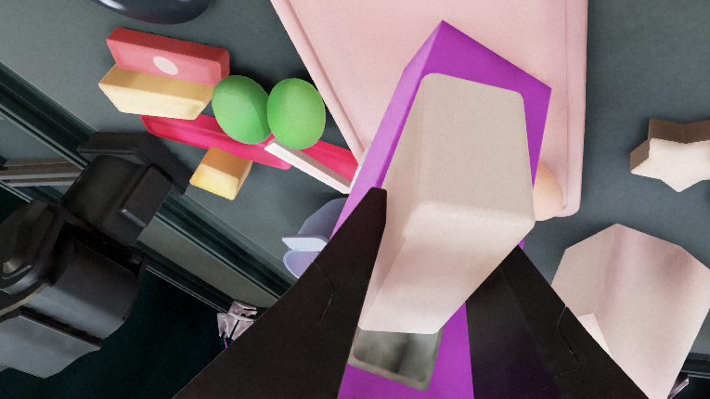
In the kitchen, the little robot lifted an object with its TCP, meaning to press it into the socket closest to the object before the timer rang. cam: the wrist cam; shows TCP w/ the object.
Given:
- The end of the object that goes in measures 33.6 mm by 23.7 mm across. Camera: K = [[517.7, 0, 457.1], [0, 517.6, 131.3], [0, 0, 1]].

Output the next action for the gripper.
Swing the object's rear end 11.7 deg toward the bottom of the picture and 6.2 deg away from the viewer, pivoting on its leading end. Twist it 13.5 deg clockwise, as seen from its rear end. Move the object 11.2 mm toward the bottom of the picture and 6.0 mm away from the viewer. Then slide it straight in.
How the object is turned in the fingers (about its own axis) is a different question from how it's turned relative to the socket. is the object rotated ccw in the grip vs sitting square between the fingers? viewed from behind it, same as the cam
yes
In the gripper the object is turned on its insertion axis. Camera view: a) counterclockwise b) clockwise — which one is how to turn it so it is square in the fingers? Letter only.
b
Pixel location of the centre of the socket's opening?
[405, 315]
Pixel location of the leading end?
[400, 277]
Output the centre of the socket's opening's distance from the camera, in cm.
18.2 cm
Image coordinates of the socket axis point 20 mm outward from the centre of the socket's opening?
[433, 304]
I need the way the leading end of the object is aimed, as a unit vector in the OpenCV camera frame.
[-0.31, 0.58, 0.75]
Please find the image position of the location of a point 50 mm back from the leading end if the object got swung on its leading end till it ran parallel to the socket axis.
[489, 227]
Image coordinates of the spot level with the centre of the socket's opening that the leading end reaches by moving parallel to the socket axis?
[377, 290]
